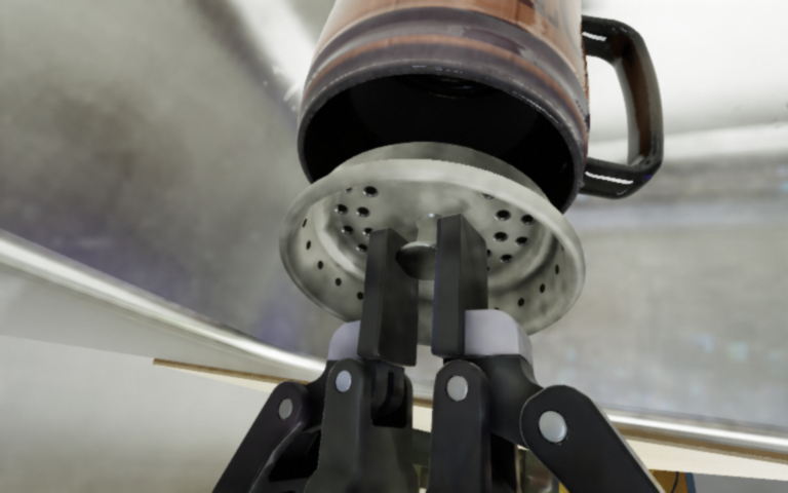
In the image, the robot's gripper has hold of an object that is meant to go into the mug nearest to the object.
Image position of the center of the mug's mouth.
(431,186)
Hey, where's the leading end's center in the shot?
(431,222)
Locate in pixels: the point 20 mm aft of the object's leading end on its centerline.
(424,274)
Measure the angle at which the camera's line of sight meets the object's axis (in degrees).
49°
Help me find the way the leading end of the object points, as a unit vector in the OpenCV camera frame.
[0.16, -0.78, 0.60]
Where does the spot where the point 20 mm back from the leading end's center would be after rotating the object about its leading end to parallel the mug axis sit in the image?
(423,280)
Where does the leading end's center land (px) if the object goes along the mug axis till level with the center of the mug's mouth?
(434,198)
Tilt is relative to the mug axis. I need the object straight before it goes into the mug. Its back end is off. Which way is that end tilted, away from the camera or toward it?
Toward the camera.
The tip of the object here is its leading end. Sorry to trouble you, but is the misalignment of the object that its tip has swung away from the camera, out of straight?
Yes
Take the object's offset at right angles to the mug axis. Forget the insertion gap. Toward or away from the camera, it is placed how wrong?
Too far away from the camera
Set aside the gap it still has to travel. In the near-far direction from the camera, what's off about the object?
It's too far from the camera.
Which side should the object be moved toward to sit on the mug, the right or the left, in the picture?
left
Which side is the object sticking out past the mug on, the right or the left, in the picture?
right
